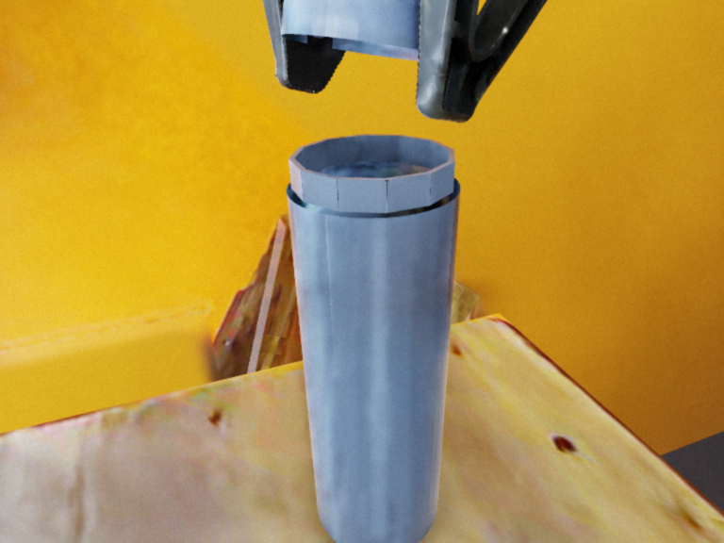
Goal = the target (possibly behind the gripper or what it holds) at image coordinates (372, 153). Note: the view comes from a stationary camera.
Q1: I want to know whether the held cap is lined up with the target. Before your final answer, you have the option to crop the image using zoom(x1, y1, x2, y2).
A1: zoom(210, 0, 520, 310)
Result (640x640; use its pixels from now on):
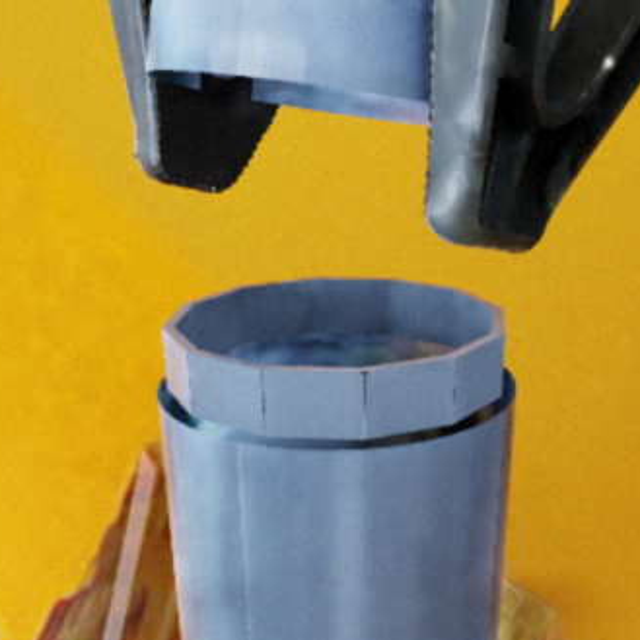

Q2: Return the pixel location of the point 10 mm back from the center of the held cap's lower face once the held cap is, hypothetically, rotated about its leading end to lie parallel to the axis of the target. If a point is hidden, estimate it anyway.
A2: (342, 7)

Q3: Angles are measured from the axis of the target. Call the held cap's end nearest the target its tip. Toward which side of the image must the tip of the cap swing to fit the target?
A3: Right

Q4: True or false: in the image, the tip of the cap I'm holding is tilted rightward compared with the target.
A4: False

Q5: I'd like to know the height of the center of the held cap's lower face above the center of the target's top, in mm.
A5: 23.8 mm

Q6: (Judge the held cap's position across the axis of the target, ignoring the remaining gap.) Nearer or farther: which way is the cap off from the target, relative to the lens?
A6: Farther

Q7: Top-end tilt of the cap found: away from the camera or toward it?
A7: The top end is tilted 9° away from the camera.

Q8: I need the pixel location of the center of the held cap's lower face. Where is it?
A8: (343, 105)

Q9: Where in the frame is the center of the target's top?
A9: (335, 317)

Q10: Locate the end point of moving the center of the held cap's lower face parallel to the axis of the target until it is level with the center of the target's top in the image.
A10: (345, 309)

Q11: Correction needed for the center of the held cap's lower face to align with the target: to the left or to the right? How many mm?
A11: left, 1.2 mm

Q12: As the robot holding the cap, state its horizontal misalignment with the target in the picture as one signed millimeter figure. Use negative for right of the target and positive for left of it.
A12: -1.2 mm

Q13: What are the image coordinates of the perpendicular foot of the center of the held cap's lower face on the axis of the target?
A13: (332, 108)

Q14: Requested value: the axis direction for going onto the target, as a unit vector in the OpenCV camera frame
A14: [0.02, 0.88, 0.48]

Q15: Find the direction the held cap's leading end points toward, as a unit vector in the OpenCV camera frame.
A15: [-0.14, 0.93, 0.34]
